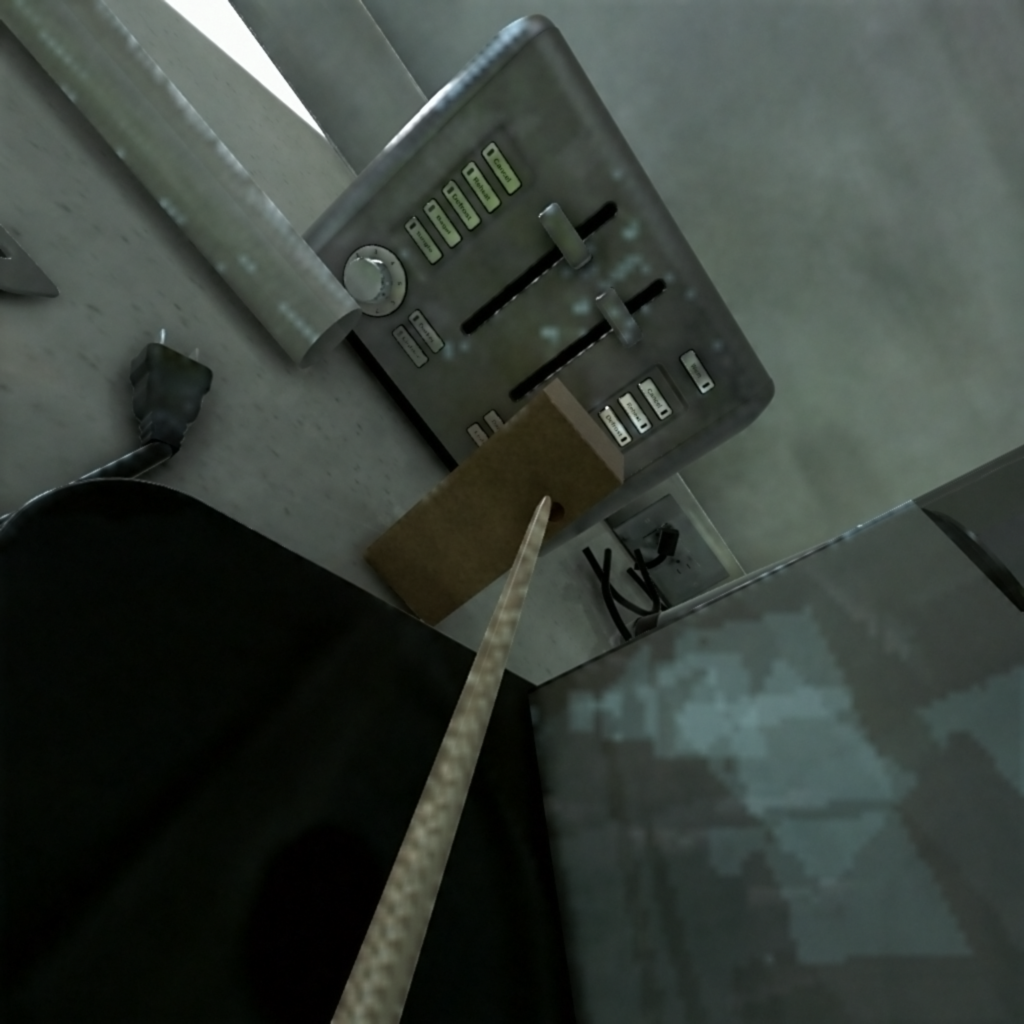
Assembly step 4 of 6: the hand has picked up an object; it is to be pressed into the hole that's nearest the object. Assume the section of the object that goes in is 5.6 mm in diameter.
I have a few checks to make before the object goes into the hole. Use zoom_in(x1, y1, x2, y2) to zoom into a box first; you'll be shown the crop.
zoom_in(500, 430, 620, 550)
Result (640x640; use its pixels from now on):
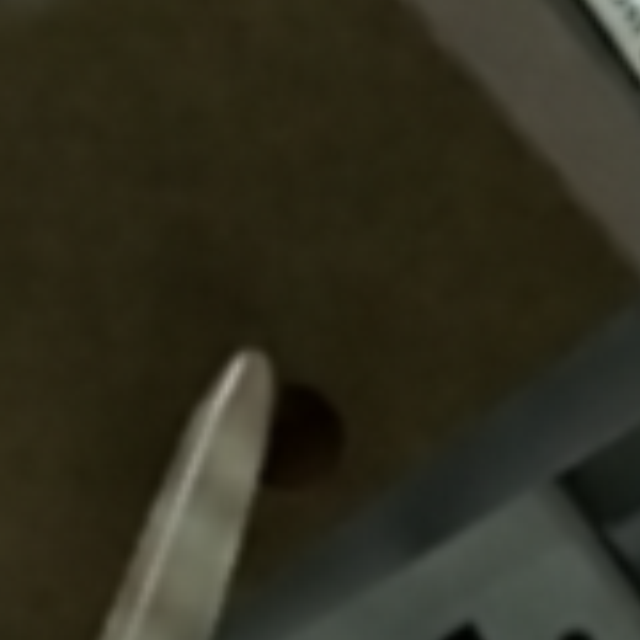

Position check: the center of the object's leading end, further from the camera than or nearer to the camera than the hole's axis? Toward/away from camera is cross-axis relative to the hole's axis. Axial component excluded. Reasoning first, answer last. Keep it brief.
Leading end at [252, 364], hole at [287, 436]
Gap along the axis ≈ 8.6 mm
Pushed straight in, it lands at [268, 327]
Its miss has a component of 93.9 px nearer to the camera
Scale that way ≈ 12.57 px/mm
Offset = 93.9 / 12.57 = 7.5 mm
Answer: nearer

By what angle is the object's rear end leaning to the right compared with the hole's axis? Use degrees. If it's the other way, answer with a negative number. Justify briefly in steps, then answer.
Leading end at [252, 364]
30 mm back along its center line: [197, 522]
If it were straight, that would be at [185, 517]
The difference has a component of 13.0 px to the right
At about 16.21 px/mm, that's 13.0 / 16.21 = 0.8 mm
Its rear end leans asin(0.8 / 30) = 2° that way, so its leading end points to the left
Answer: 2

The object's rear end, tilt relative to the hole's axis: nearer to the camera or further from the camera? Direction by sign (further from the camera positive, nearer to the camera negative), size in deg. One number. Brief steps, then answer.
If it were straight, the object would be seen about 20° from end-on
It's seen about 20° from end-on
Its rear end leans 20 - 20 = 0°
Answer: 0

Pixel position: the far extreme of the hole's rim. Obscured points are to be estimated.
[267, 486]

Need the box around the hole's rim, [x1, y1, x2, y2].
[231, 382, 344, 490]

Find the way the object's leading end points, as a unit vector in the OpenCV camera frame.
[0.17, -0.35, 0.92]

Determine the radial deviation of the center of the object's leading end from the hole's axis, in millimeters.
8.7
